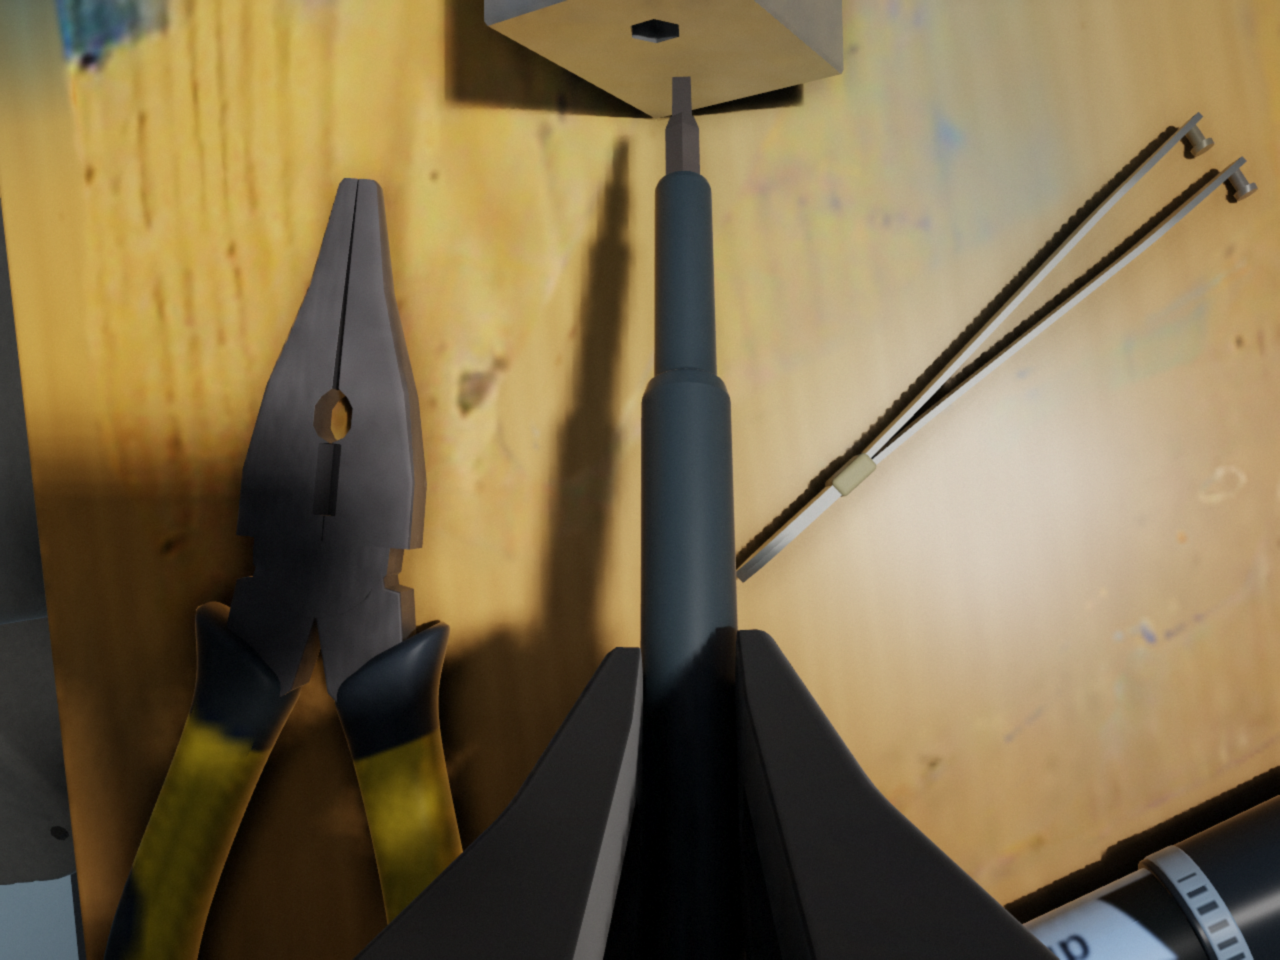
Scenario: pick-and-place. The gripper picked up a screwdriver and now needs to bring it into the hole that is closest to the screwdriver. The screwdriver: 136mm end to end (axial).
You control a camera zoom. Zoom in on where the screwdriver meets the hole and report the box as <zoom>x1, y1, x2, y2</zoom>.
<zoom>430, 0, 830, 400</zoom>
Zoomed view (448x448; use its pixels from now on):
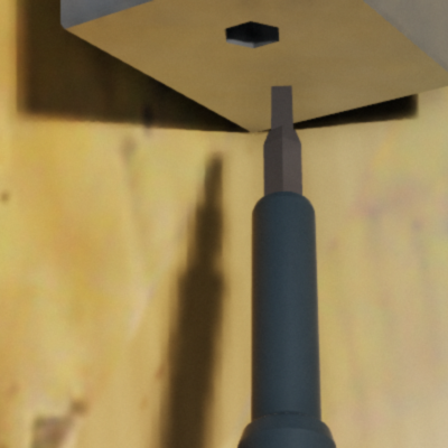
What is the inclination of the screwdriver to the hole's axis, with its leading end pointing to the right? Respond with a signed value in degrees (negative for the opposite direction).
0
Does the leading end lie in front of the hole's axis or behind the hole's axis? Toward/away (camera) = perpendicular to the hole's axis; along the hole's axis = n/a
behind
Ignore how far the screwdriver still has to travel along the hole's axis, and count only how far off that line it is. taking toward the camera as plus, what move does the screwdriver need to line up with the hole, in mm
+3 mm
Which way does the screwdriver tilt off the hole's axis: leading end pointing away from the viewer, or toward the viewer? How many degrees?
21° away
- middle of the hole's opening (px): (252, 35)
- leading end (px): (281, 87)
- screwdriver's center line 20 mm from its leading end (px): (283, 227)
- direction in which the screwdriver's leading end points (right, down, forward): [0.00, -0.92, 0.38]
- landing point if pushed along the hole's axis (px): (280, 44)
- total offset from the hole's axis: 4 mm
